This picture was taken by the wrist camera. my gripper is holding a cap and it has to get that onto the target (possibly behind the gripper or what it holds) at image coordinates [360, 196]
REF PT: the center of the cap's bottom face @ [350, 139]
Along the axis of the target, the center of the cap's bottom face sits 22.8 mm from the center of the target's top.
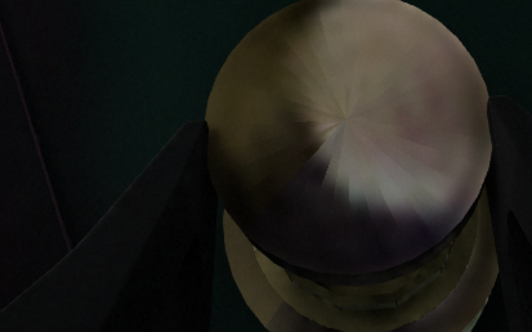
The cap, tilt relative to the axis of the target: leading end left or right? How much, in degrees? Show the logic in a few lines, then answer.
Leading end at [350, 139]
10 mm back along its center line: [345, 115]
If it were straight, that would be at [345, 115]
The difference has a component of 0.0 px right
At about 7.32 px/mm, that's 0.0 / 7.32 = 0.0 mm
Its upper end leans asin(0.0 / 10) = 0° that way
Final answer: 0°

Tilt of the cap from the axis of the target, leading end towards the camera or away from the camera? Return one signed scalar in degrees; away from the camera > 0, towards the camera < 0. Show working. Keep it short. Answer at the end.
If it were straight, the cap would be seen about 19° from end-on
It's seen about 19° from end-on
Its upper end leans 19 - 19 = 0°
Final answer: 0

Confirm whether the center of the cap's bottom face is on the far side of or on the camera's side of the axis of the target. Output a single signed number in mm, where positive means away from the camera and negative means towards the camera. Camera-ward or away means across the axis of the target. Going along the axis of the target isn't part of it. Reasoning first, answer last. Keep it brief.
Leading end at [350, 139], target at [360, 196]
Gap along the axis ≈ 22.8 mm
Pushed straight on, it lands at [359, 183]
Its miss has a component of 13.3 px away from the camera
Scale that way ≈ 6.0 px/mm
Offset = 13.3 / 6.0 = 2.2 mm
Final answer: 2.2
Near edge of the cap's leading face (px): [381, 283]
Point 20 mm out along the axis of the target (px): [352, 160]
